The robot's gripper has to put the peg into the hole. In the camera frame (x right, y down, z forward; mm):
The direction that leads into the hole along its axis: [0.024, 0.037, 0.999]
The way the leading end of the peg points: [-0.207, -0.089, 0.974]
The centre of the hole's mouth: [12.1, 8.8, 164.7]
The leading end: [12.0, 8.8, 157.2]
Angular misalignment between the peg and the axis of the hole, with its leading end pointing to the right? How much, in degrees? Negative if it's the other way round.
-13

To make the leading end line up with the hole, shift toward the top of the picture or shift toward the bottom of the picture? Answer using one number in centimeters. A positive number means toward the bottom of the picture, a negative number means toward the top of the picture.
-0.03

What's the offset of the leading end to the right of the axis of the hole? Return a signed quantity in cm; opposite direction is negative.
0.01

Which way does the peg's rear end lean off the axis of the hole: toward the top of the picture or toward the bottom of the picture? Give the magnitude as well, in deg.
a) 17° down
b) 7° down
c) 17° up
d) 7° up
b
